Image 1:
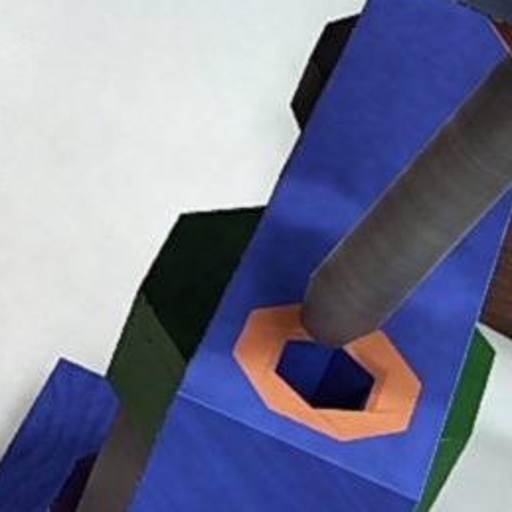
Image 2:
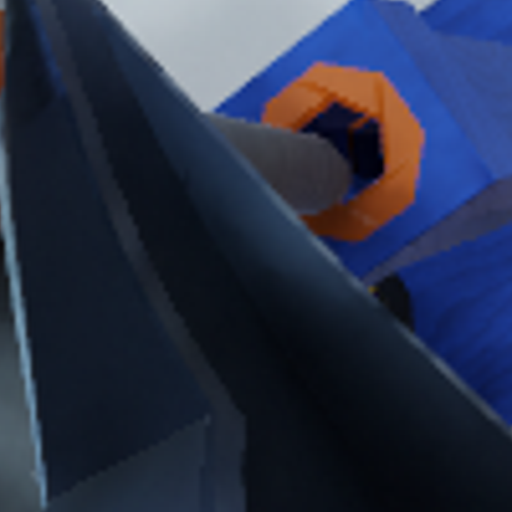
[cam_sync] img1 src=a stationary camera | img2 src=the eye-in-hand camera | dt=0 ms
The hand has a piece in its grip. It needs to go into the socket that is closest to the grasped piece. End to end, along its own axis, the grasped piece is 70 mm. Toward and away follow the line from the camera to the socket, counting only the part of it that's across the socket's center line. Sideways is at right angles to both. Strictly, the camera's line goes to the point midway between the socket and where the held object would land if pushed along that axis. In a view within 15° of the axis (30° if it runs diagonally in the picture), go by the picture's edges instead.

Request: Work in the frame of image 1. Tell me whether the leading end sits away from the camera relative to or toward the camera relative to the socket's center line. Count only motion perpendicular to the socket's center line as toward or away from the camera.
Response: Away
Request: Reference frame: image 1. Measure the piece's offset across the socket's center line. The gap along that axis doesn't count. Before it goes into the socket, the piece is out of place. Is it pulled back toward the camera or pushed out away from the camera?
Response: Pushed out
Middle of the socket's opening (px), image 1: (327, 369)
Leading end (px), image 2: (330, 179)
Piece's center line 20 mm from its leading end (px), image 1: (423, 214)
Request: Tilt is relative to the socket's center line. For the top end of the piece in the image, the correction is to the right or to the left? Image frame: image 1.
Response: left
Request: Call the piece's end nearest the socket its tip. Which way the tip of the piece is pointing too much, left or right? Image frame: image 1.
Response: It points too much to the left.
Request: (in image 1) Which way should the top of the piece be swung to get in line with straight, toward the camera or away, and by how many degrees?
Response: Toward the camera, 6.7°
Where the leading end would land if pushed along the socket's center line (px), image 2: (340, 177)
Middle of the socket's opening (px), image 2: (338, 152)
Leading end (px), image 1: (320, 328)
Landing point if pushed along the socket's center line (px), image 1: (309, 351)
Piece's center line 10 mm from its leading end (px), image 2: (285, 171)
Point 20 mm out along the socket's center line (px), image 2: (280, 159)
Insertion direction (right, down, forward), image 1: [-0.24, 0.73, 0.64]
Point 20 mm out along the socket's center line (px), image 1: (387, 243)
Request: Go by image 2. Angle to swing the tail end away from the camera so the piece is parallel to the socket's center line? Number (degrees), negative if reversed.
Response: -12.4
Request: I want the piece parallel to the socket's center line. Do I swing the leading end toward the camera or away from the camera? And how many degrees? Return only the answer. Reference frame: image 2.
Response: 12.4° away
